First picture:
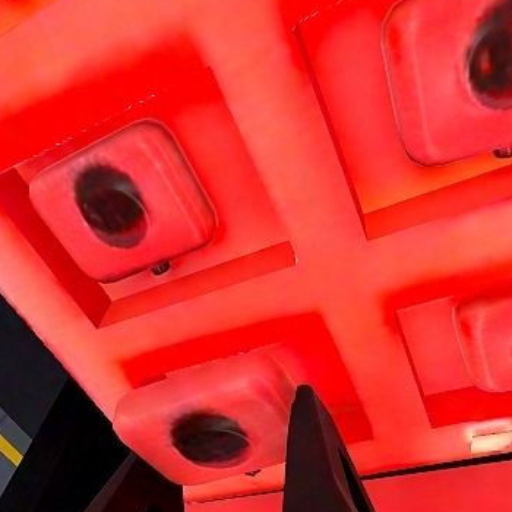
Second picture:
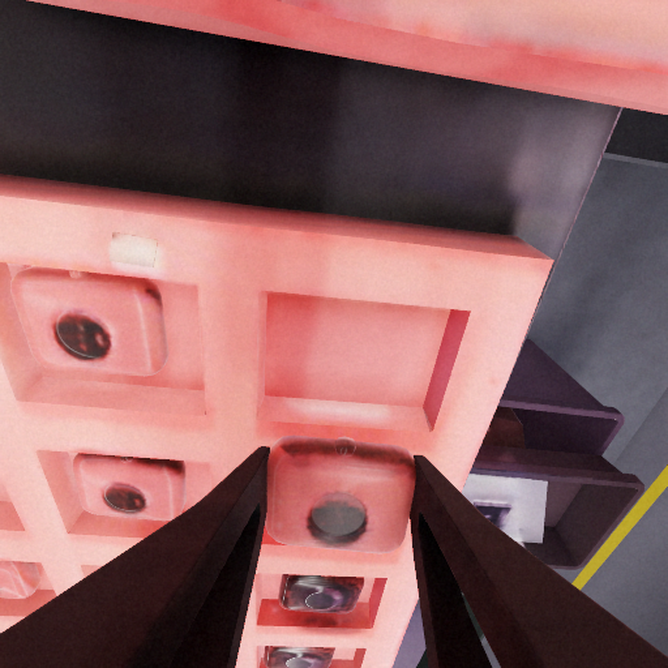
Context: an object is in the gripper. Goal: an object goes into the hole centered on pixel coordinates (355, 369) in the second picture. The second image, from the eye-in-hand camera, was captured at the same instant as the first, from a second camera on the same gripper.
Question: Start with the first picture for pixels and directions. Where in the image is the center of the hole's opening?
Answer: (258, 409)

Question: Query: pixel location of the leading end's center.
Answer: (218, 410)

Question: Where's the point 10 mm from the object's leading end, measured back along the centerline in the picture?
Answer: (218, 448)

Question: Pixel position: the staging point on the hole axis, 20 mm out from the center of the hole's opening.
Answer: (253, 467)

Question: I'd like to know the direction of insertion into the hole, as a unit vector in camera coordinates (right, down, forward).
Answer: [0.10, -0.56, 0.82]

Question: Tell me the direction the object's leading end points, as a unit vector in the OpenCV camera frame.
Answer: [-0.02, -0.64, 0.77]

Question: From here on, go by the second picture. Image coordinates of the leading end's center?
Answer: (339, 485)

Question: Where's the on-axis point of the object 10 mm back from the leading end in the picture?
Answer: (338, 512)

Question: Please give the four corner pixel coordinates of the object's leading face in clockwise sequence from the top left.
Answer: (271, 430), (418, 444), (399, 535), (268, 522)

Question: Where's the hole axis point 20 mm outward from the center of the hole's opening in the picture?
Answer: (360, 411)

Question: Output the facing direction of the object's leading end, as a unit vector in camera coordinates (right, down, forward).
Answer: [0.03, -0.35, 0.94]

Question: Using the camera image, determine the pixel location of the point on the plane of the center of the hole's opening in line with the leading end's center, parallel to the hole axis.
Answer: (336, 431)

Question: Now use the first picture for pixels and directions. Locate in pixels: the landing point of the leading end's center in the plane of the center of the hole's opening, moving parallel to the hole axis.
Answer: (230, 347)

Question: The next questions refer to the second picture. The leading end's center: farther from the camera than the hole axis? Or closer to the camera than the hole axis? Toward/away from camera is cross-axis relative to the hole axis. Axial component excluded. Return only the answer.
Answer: farther

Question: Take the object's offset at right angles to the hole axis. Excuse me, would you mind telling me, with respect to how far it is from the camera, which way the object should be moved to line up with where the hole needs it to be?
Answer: Nearer the camera

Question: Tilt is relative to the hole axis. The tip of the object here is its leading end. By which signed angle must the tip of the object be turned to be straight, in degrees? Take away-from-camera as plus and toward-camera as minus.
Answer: -8°

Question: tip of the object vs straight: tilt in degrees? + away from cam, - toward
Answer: +8°

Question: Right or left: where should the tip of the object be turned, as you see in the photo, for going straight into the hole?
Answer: left

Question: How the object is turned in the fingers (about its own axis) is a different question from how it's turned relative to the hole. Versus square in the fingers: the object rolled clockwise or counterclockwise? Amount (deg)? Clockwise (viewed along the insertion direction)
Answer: clockwise, 3 degrees

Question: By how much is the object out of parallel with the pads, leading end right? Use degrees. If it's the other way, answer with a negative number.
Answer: 0

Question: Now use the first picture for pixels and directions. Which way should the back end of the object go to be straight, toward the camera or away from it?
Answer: Toward the camera, by 5°.

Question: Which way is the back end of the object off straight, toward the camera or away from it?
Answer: Away from the camera, by 5°.
